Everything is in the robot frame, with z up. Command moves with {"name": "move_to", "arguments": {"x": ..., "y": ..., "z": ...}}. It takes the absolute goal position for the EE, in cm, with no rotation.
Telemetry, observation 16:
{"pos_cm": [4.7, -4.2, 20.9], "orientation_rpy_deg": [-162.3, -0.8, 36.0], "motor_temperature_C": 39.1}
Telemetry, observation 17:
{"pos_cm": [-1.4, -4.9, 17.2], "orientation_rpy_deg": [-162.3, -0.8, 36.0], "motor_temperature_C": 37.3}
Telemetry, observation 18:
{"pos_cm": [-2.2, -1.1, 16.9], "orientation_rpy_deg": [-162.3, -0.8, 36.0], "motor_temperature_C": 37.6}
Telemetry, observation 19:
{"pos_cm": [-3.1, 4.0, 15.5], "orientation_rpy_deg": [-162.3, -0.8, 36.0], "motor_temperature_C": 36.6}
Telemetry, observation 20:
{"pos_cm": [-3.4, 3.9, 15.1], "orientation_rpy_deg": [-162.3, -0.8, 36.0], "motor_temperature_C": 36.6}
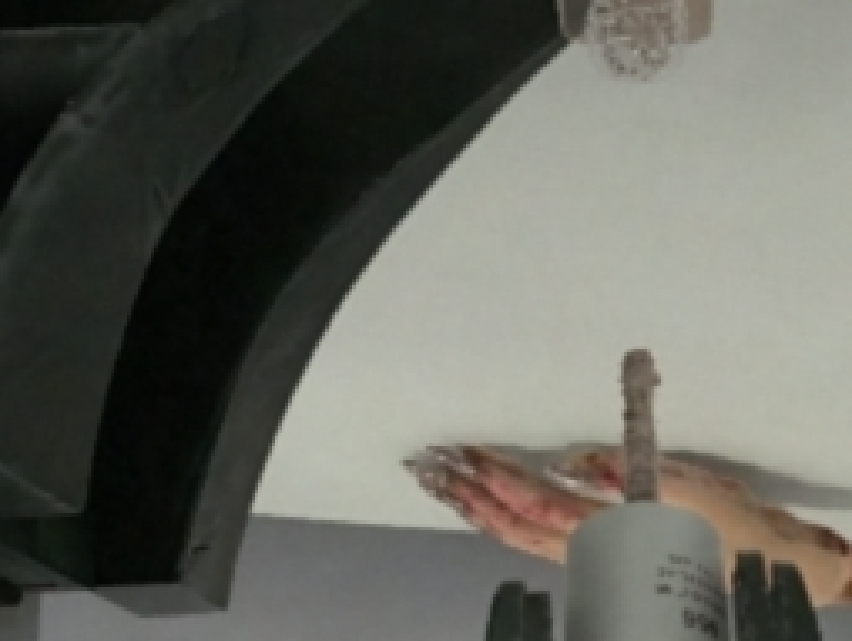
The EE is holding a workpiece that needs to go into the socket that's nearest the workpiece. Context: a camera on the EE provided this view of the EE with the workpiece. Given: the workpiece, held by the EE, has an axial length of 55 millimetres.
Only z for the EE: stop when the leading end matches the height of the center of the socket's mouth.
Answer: {"name": "move_to", "arguments": {"x": -3.4, "y": 3.9, "z": 11.6}}
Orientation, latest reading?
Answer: [-162.3, -0.8, 36.0]
